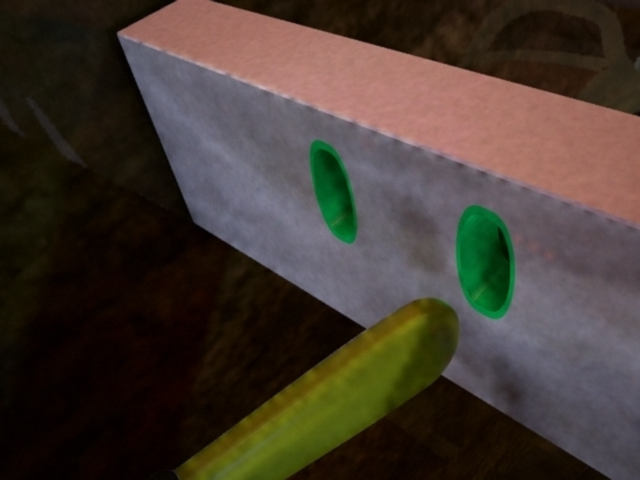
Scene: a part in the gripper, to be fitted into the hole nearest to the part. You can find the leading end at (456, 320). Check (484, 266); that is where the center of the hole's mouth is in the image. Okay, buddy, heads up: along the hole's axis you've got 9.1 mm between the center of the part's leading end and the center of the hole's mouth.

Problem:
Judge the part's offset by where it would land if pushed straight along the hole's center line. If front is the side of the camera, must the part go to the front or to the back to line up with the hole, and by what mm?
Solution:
To the front, 7 mm.

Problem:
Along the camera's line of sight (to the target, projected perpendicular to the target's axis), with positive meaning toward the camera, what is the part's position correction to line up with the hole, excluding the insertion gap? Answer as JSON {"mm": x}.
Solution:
{"mm": 7}

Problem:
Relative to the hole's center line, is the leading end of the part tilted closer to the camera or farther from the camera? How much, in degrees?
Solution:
8° closer

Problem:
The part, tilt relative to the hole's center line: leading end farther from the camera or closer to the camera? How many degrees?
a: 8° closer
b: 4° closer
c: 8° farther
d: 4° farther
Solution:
a

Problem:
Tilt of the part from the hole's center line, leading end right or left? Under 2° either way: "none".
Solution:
Right

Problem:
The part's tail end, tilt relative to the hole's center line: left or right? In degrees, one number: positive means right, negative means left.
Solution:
-12
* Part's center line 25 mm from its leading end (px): (351, 390)
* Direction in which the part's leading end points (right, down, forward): [0.83, -0.48, 0.27]
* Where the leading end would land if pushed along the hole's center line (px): (483, 291)
